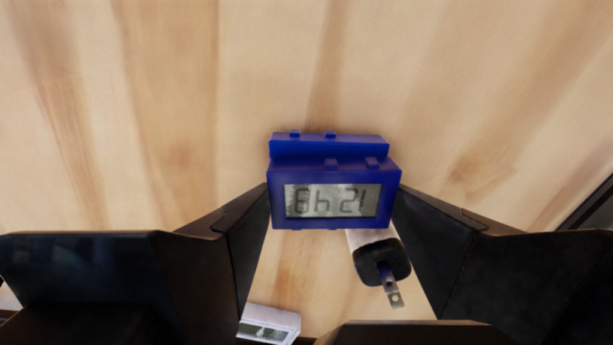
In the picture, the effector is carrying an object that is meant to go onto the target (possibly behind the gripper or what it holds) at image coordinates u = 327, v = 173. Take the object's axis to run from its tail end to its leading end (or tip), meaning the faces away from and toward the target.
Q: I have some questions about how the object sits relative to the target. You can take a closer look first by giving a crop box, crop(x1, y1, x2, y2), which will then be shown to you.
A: crop(230, 80, 440, 290)
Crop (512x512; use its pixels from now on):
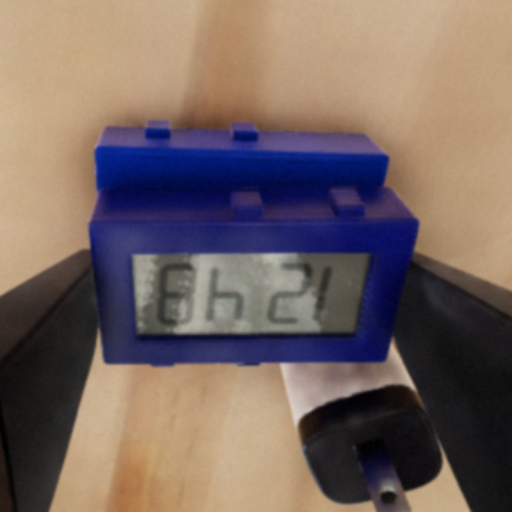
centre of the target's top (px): [237, 227]
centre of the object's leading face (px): [241, 256]
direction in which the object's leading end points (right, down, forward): [-0.01, -0.48, 0.88]
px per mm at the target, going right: 4.8
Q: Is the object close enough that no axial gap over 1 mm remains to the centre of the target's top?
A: yes
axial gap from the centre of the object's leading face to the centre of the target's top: 1 mm
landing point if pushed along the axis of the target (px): [241, 254]
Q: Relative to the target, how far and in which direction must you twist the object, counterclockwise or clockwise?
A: Twist it 2° clockwise.
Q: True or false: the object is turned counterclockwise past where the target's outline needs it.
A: True
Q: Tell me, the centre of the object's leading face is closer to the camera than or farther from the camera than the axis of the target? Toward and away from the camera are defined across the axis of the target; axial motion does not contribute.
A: farther
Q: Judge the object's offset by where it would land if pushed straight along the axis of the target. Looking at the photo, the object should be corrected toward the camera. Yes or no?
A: Yes
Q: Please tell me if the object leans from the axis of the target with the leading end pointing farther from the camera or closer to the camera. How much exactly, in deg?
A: closer, 1°
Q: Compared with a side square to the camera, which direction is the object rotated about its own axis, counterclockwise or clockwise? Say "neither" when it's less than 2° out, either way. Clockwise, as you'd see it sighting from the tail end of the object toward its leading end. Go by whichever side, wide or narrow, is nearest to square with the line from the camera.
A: clockwise
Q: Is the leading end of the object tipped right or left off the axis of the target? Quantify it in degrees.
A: 0°
